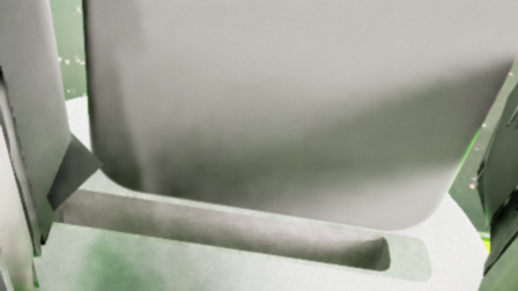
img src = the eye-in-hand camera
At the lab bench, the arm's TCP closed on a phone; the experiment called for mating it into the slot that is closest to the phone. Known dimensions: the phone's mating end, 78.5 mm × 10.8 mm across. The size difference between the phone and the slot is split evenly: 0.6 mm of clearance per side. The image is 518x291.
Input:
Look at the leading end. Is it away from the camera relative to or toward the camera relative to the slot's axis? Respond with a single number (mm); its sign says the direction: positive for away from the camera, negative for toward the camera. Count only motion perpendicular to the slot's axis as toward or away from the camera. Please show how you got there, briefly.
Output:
Leading end at [265, 201], slot at [222, 228]
Gap along the axis ≈ 5.2 mm
Pushed straight in, it lands at [261, 217]
Its miss has a component of 17.4 px away from the camera
Scale that way ≈ 2.85 px/mm
Offset = 17.4 / 2.85 = 6.1 mm
=> 6.1
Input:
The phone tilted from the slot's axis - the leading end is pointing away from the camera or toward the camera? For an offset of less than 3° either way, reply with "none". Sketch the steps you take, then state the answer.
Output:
If it were straight, the phone would be seen about 50° from end-on
It's seen about 45° from end-on
Its top leans 50 - 45 = 5° toward the camera, so its leading end points away from the camera
=> away
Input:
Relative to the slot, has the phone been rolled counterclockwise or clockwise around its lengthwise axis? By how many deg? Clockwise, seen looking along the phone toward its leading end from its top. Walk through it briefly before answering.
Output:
Across its leading end, its midline runs from [122, 179] to [400, 222]
Matched to the slot, that would run from [123, 177] to [400, 224]
So it's rolled about 1° counterclockwise
=> counterclockwise, 1°
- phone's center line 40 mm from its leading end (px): [297, 55]
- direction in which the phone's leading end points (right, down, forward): [-0.19, 0.73, 0.65]
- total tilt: 5°
